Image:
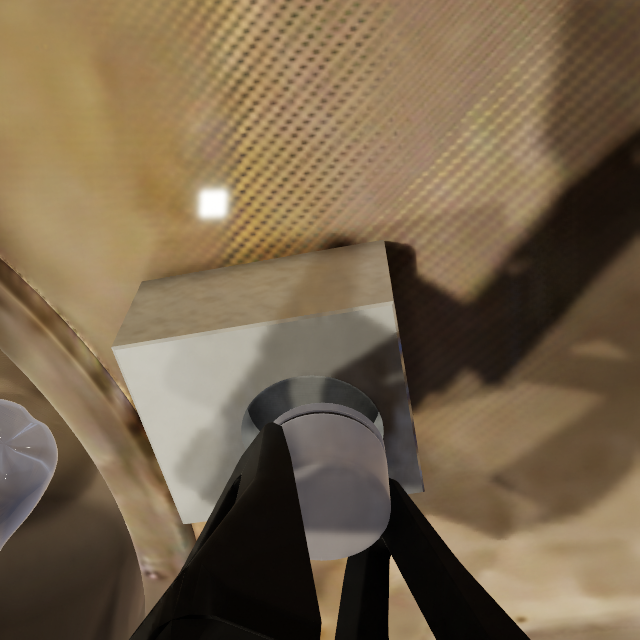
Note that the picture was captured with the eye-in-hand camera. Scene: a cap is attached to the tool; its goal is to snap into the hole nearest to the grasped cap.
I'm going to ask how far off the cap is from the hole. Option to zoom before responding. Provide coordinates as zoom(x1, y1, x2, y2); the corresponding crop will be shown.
zoom(200, 260, 520, 580)
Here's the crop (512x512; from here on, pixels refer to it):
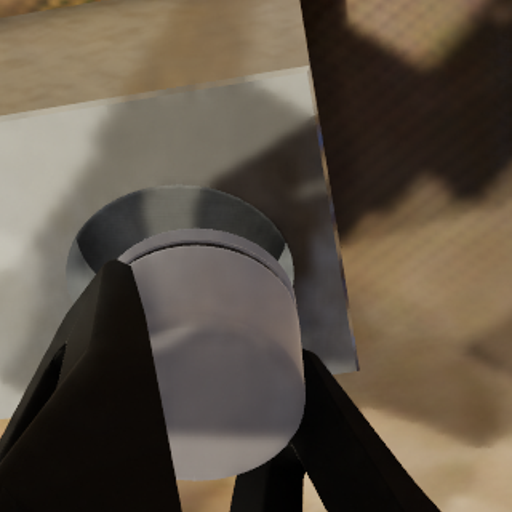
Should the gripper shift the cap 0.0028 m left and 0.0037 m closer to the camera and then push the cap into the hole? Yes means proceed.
Yes. It's already straight, so go ahead.
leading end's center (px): [197, 306]
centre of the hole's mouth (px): [179, 277]
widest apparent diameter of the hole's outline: 227 px
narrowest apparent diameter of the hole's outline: 176 px
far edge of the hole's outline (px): [178, 362]
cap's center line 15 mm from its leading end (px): [195, 375]
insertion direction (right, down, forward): [0.01, -0.51, 0.86]
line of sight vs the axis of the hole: 39.8 deg
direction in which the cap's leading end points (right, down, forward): [0.02, -0.51, 0.86]
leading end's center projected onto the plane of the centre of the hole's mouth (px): [197, 296]
